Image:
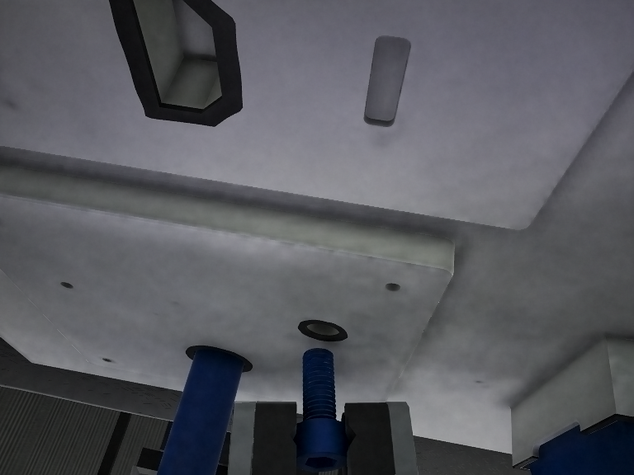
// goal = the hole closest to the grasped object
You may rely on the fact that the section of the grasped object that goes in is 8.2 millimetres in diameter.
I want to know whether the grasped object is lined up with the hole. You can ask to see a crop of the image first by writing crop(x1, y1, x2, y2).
crop(210, 260, 420, 470)
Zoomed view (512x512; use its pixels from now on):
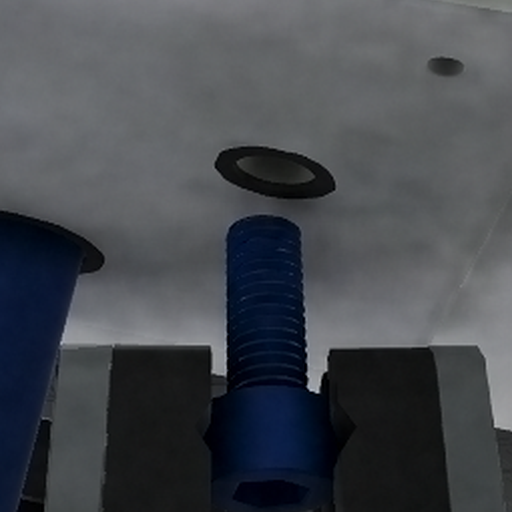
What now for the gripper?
Swing the grasped object's tail end 10.5 degrees left and 10.5 degrees away from the camera, pivoting on its leading end. Shift the grasped object 7.7 mm towards the camera. Then push it straight in.
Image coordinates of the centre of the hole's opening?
(274, 174)
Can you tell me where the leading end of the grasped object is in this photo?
(263, 232)
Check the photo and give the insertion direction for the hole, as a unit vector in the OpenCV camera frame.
[0.17, -0.82, 0.54]
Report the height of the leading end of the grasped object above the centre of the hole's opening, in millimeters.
3.6 mm
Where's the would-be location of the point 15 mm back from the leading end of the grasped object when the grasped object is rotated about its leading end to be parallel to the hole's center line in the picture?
(238, 370)
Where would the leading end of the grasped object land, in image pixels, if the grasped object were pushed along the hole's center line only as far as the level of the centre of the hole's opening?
(269, 201)
